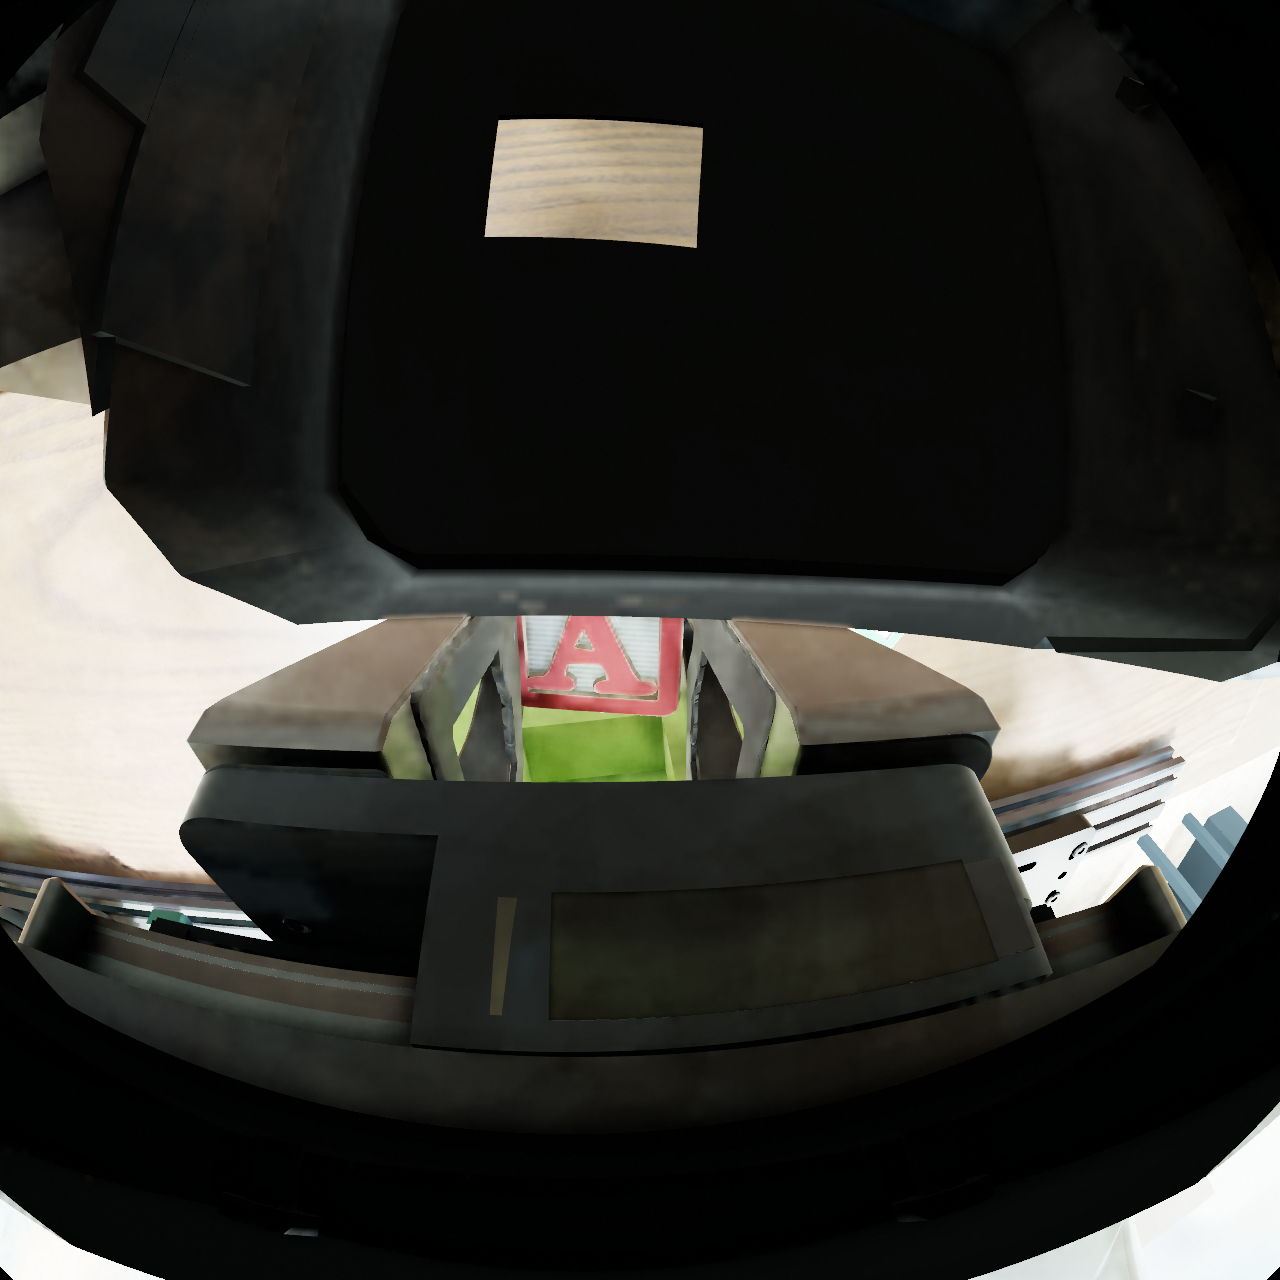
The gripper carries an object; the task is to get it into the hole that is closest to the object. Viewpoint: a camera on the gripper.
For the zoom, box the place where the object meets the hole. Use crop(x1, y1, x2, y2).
crop(380, 610, 810, 1040)
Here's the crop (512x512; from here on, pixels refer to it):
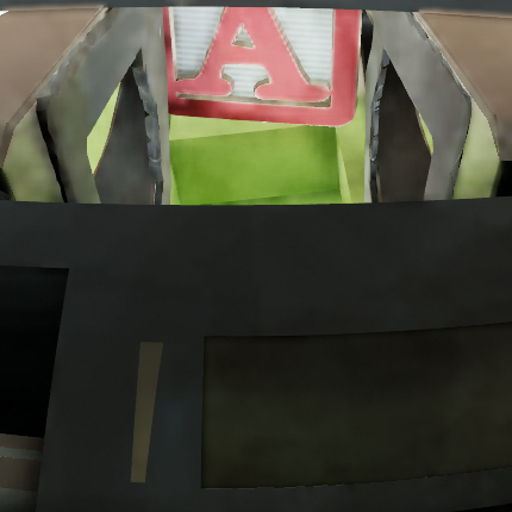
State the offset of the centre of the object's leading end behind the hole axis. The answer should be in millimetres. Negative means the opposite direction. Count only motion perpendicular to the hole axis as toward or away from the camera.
1
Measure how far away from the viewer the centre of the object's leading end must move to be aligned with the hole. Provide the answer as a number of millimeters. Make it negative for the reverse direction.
-1
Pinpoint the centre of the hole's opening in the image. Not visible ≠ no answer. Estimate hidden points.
(252, 188)
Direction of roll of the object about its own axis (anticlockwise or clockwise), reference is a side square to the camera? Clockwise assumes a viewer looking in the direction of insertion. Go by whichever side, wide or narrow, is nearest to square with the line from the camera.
Clockwise
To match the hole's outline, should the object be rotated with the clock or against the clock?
against
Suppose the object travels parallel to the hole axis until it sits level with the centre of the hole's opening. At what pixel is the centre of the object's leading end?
(282, 179)
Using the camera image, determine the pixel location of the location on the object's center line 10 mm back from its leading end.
(267, 14)
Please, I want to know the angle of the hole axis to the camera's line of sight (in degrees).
49.4°
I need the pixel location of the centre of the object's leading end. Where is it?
(268, 69)
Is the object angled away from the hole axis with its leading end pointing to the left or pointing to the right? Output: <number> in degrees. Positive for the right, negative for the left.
-5.2
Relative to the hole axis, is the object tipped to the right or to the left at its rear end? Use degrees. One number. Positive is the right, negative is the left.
5.2
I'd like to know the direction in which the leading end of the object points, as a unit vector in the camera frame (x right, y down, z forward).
[-0.01, 0.87, 0.49]
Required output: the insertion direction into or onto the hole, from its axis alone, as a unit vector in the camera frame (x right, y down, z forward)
[0.08, 0.87, 0.49]
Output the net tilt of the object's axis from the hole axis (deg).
5.3°
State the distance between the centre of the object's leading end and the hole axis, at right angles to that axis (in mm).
6 mm
